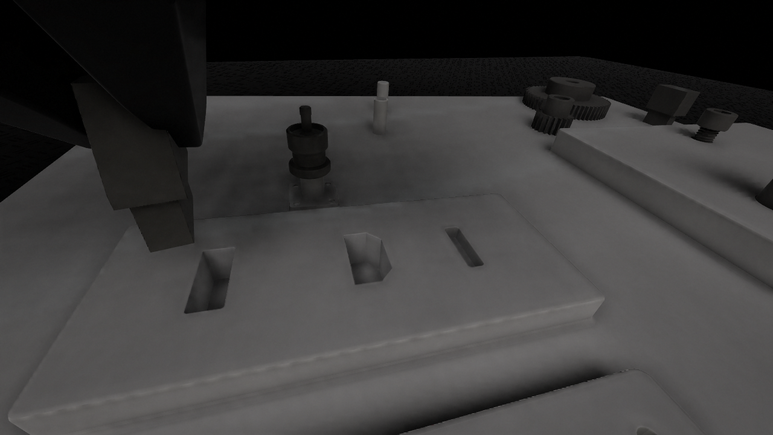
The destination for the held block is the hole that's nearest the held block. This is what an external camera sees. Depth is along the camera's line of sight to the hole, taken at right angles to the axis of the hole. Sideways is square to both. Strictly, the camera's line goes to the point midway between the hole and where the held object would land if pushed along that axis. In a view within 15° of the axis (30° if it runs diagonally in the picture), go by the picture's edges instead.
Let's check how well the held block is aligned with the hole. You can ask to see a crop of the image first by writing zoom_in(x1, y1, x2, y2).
zoom_in(0, 55, 380, 435)
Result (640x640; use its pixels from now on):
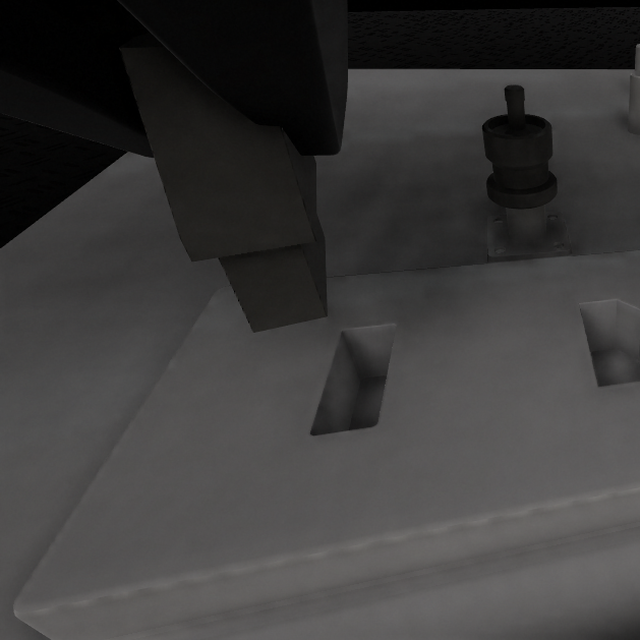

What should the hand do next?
Tilt the held block's rear end 3° toward the camera, pivoting on its lower end. Turn it 13° clockwise, as seen from its rear end. Shift the held block 2.6 mm right. Then guide it straight in.

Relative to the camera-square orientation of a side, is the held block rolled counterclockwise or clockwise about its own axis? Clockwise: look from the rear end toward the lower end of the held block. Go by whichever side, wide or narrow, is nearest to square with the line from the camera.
clockwise

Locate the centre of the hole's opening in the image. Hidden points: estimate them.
(357,372)

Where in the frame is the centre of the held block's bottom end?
(293,278)

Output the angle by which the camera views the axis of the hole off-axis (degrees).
48°

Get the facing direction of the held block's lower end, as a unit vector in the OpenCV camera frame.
[-0.06, 0.84, 0.55]

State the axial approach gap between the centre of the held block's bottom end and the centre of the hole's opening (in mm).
17.4 mm

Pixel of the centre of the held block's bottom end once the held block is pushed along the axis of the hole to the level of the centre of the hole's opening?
(337,381)

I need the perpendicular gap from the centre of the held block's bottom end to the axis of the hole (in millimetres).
2.7 mm
